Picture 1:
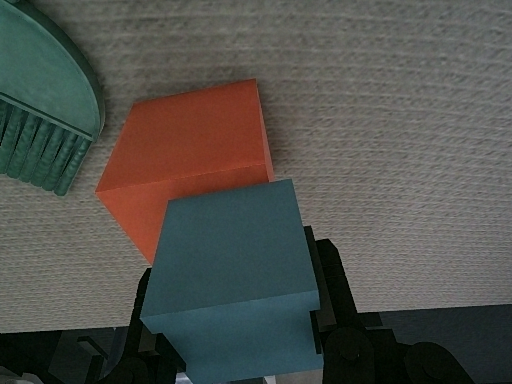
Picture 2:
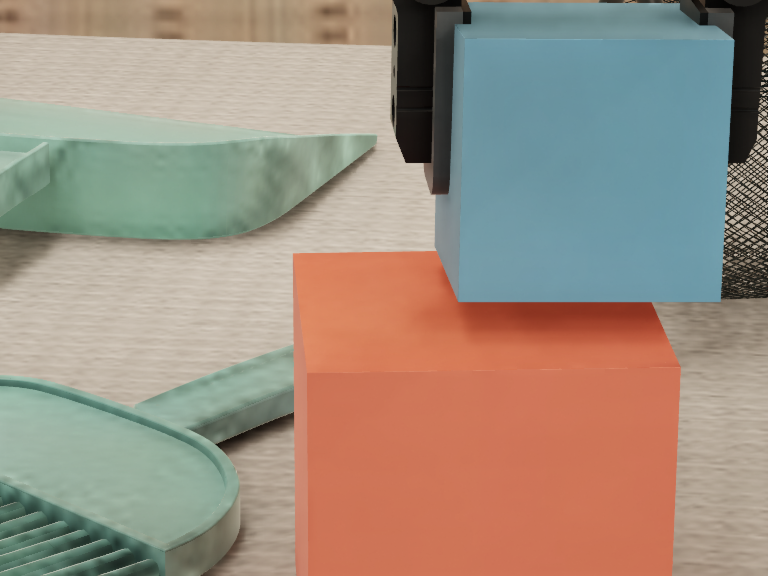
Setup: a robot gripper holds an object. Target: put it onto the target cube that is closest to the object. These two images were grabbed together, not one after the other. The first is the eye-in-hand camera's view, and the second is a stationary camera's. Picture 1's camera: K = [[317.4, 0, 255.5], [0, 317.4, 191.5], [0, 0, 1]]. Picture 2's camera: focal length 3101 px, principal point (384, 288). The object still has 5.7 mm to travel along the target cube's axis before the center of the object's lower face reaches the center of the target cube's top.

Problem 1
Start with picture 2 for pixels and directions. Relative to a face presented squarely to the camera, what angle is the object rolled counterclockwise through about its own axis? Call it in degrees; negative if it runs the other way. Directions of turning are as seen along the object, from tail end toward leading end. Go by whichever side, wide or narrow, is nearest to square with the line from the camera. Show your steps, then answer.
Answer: Across its leading end, its midline runs from (445, 273) to (698, 273)
Square to the camera, that would run from (445, 269) to (700, 277)
So it's rolled about 8° counterclockwise
Final answer: 8
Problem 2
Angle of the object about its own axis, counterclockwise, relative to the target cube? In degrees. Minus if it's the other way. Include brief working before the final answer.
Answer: Across its leading end, its midline runs from (445, 273) to (698, 273)
Matched to the target cube, that would run from (445, 273) to (698, 273)
So it's rolled about 0°
Final answer: 0
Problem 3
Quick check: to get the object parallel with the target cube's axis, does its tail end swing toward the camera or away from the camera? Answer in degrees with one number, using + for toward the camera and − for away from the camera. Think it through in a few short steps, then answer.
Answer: If it were straight, the object would be seen about 71° from end-on
It's seen about 78° from end-on
Its tail end leans 78 - 71 = 7° away from the camera, so its leading end points toward the camera
Final answer: 7
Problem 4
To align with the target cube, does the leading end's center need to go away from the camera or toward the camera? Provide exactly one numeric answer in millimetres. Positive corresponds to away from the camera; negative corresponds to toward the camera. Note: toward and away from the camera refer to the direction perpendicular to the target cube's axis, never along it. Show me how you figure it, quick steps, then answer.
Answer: Picture 2: leading end at (572, 273), target cube at (476, 305)
Picture 1: leading end at (242, 232), target cube at (203, 231)
Let g be the gap along the axis, d the offset away from picture 2's camera, and s the offset to the right in picture 2
s ≈ 18.5 mm
In picture 2 it looks 6.7 mm out along the axis: 0.94 g + 0.33 d - 0.01 s = 6.7
In picture 1 it looks -0.6 mm out along the axis: 0.79 g - 0.6 d - 0.14 s = -0.6
Solving: g = 5.8 mm, d = 4.3 mm
Final answer: -4.3
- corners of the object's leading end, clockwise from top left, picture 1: (167, 200), (291, 177), (303, 259), (204, 275)
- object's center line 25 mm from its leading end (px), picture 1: (243, 280)
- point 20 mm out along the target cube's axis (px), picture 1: (200, 269)
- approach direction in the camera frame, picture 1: [-0.05, -0.71, 0.71]
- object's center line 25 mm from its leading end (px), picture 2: (576, 147)
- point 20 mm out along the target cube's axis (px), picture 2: (478, 208)
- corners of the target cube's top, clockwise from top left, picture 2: (290, 252), (629, 247), (682, 364), (305, 370)
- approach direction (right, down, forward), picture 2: [-0.01, 0.95, 0.33]
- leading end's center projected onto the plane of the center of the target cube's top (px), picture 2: (571, 300)
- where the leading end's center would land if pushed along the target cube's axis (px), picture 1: (242, 222)
